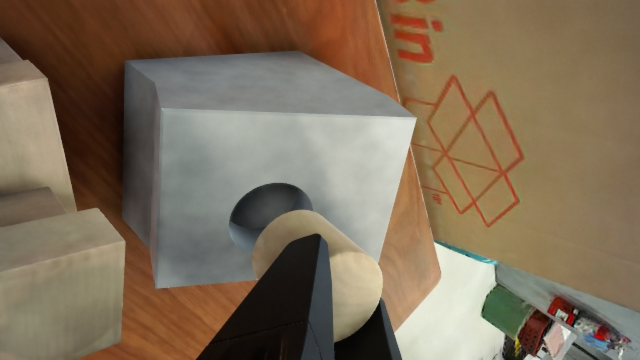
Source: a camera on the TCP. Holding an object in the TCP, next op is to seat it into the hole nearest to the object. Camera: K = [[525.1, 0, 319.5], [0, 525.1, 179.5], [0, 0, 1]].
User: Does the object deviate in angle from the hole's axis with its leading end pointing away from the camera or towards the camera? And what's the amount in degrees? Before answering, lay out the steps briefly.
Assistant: Leading end at [293, 250]
30 mm back along its center line: [340, 298]
If it were straight, that would be at [324, 313]
The difference has a component of 3.9 px towards the camera
At about 2.49 px/mm, that's 3.9 / 2.49 = 1.6 mm
Its rear end leans asin(1.6 / 30) = 3° that way, so its leading end points away from the camera
Final answer: 3° away
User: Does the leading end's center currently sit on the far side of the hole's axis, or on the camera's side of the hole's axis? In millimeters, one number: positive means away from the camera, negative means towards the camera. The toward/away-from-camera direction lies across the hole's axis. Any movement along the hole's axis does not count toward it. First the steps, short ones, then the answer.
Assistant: Leading end at [293, 250], hole at [272, 220]
Gap along the axis ≈ 17.6 mm
Pushed straight in, it lands at [278, 221]
Its miss has a component of 3.5 px away from the camera
Scale that way ≈ 2.29 px/mm
Offset = 3.5 / 2.29 = 1.5 mm
Final answer: 1.5
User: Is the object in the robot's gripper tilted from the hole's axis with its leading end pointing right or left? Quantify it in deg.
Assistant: 11° left
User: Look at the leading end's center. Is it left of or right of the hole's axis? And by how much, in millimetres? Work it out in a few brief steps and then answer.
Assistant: Leading end at [293, 250], hole at [272, 220]
Gap along the axis ≈ 17.6 mm
Pushed straight in, it lands at [278, 221]
Its miss has a component of 5.3 px right
Scale that way ≈ 2.88 px/mm
Offset = 5.3 / 2.88 = 1.8 mm
Final answer: 1.8 mm right
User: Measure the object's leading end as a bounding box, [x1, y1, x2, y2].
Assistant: [251, 209, 331, 289]
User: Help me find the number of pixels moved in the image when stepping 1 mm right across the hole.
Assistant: 2.9
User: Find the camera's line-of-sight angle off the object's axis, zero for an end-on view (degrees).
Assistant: 39
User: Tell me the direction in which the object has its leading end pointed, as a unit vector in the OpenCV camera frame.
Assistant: [-0.48, -0.34, 0.81]
